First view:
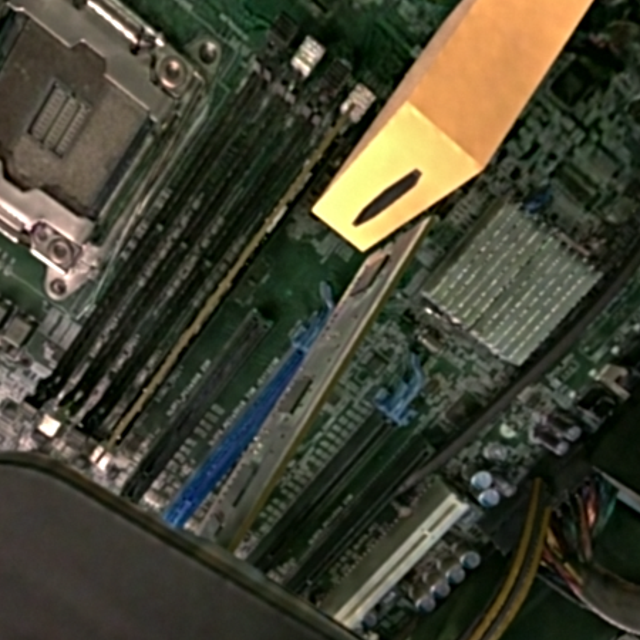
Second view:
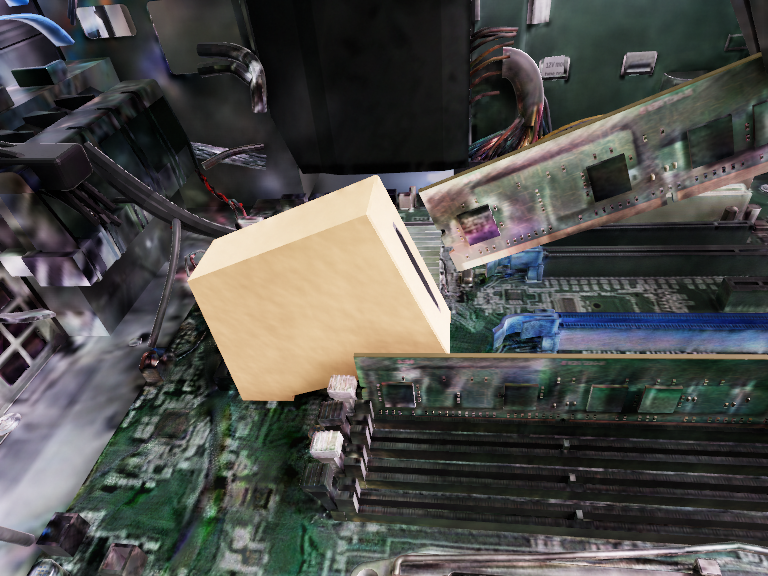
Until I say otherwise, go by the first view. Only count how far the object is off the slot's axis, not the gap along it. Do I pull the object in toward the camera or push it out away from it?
Push it out away from the camera, 3.3 mm.

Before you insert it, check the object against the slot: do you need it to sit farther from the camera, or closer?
Farther

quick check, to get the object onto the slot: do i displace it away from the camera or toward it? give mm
away from the camera, 3.3 mm

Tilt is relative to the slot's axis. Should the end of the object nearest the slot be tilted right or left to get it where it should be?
right

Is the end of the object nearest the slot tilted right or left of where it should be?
left

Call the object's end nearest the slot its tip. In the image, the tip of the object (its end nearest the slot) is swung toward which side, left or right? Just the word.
left

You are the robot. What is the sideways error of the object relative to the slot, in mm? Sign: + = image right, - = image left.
+8.8 mm

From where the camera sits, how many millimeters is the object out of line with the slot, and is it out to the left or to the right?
8.8 mm, to the right

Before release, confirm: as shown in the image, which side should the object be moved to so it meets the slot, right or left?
Left
